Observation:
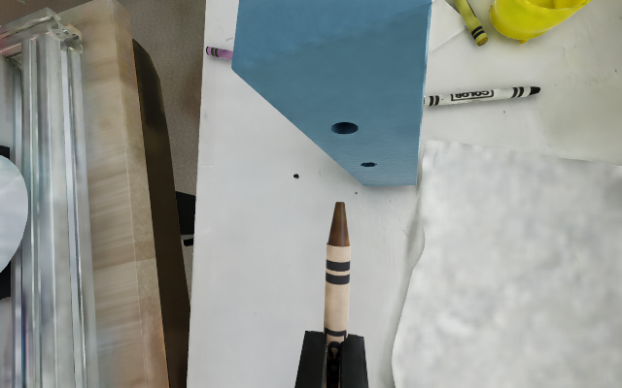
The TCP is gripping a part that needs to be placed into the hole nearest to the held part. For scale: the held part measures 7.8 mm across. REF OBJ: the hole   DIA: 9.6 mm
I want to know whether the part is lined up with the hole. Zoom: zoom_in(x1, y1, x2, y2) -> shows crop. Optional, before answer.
zoom_in(260, 20, 500, 260)
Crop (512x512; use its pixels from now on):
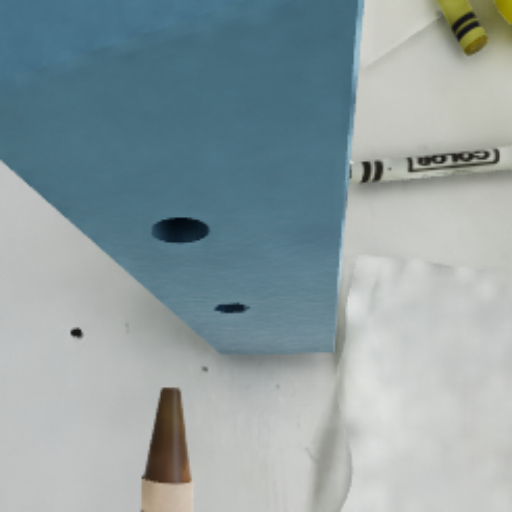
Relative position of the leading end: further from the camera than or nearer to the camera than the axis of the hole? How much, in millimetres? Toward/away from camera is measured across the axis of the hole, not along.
2.2 mm nearer
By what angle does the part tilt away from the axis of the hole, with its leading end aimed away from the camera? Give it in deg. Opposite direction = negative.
-7.2
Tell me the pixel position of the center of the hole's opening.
(179, 231)
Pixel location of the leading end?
(170, 387)
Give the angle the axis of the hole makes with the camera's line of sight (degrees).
65.3
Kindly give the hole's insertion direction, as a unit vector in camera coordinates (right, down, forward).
[0.06, -0.99, 0.14]
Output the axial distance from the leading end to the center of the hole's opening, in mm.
26.1
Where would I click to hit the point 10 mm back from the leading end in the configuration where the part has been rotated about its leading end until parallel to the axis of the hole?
(168, 454)
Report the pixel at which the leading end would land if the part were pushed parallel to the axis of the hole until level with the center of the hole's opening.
(176, 225)
